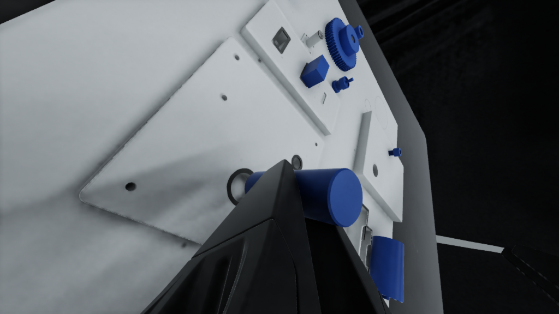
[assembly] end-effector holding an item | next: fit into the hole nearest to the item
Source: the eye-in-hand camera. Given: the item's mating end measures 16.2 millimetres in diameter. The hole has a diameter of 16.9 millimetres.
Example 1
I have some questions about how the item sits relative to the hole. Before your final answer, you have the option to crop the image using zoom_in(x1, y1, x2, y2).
zoom_in(210, 90, 400, 280)
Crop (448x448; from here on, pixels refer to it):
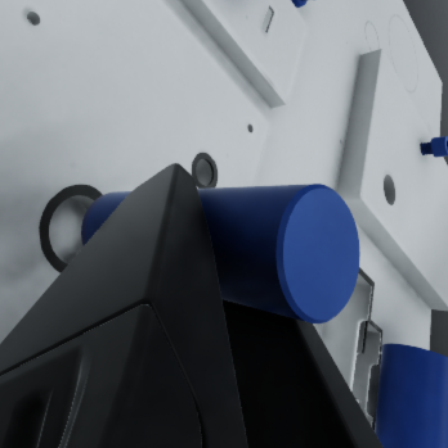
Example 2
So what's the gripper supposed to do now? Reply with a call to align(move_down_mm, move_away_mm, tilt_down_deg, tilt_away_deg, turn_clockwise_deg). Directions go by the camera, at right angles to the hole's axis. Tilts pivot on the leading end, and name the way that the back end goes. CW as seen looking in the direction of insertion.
align(0.0, 1.8, -3, 7, 0)
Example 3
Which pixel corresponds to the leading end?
(115, 229)
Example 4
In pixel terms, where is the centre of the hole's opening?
(81, 230)
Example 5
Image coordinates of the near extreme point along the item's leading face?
(80, 229)
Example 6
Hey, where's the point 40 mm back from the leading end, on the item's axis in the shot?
(261, 245)
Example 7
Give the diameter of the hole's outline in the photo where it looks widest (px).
71 px
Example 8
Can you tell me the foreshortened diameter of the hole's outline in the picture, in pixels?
61 px
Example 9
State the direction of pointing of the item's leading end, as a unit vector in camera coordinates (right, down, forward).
[-0.59, 0.09, 0.81]
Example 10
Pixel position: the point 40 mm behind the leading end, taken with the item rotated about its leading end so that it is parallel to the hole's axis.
(281, 228)
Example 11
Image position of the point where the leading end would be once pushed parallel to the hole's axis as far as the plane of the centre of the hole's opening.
(74, 230)
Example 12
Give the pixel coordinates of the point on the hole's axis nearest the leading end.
(122, 230)
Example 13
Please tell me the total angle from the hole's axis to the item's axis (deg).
7.3°
